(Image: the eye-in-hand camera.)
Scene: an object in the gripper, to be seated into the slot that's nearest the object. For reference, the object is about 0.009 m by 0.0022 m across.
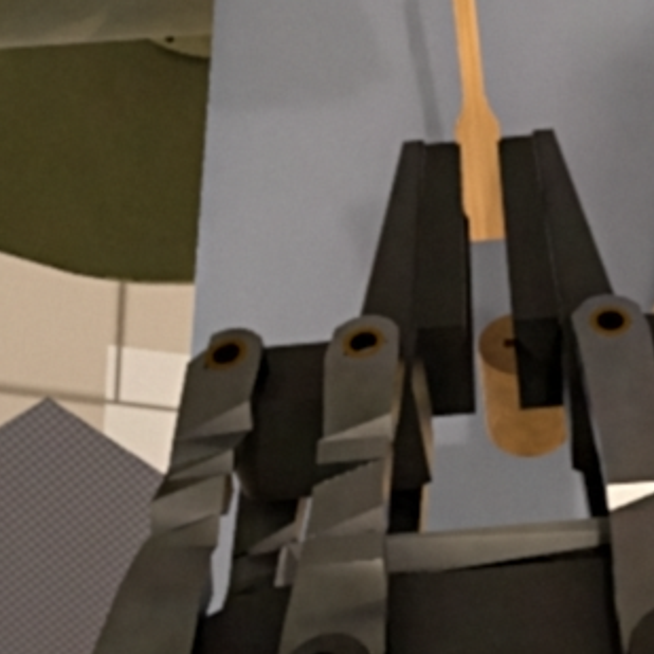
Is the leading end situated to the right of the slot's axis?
No
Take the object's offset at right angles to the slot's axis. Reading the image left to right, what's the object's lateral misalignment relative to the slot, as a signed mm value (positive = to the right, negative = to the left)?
-6 mm
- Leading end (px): (488, 236)
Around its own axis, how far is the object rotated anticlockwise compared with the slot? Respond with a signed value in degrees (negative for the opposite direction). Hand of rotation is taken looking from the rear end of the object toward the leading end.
-1
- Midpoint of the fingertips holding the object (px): (483, 187)
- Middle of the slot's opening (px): (523, 342)
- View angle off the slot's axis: 47 degrees
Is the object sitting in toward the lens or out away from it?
out
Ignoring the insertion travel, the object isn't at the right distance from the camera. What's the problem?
It's too far from the camera.
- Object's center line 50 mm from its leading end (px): (466, 25)
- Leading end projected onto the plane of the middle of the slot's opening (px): (497, 333)
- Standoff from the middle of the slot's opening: 29 mm
